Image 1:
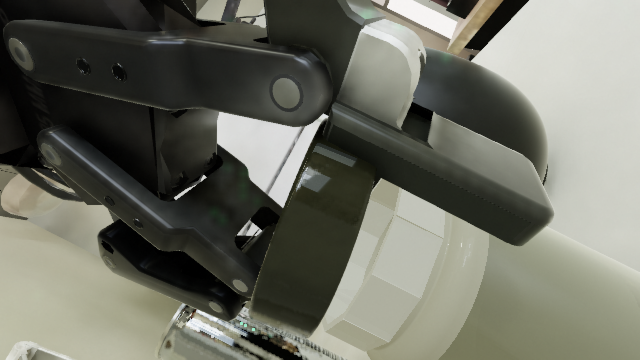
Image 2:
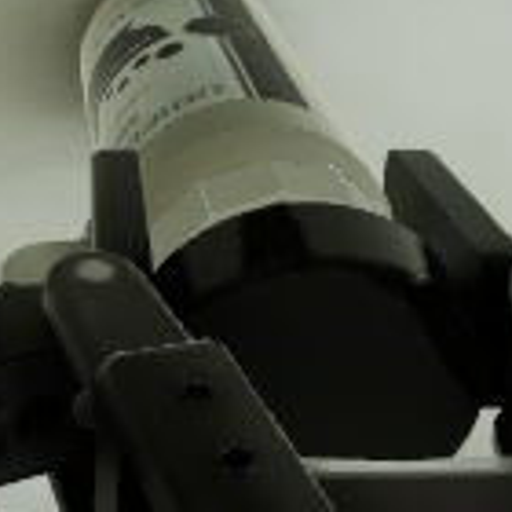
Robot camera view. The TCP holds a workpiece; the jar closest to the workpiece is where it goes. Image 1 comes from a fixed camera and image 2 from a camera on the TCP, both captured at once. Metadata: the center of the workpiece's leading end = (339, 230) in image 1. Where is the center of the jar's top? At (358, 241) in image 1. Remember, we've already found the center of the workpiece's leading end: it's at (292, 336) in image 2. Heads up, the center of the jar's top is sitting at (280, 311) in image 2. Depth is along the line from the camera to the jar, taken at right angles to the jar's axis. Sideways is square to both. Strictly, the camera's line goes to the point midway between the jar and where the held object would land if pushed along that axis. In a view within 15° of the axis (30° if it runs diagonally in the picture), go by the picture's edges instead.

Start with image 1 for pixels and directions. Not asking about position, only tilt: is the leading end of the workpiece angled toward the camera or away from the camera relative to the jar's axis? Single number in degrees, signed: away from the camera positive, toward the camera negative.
0
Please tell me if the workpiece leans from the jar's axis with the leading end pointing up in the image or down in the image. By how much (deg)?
Up, 6 degrees
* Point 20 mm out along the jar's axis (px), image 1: (278, 201)
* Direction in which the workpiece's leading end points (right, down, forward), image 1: [0.94, 0.35, 0.01]
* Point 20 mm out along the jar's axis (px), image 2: (322, 416)
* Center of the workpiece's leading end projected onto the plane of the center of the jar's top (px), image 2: (283, 312)
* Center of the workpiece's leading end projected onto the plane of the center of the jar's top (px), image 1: (359, 241)
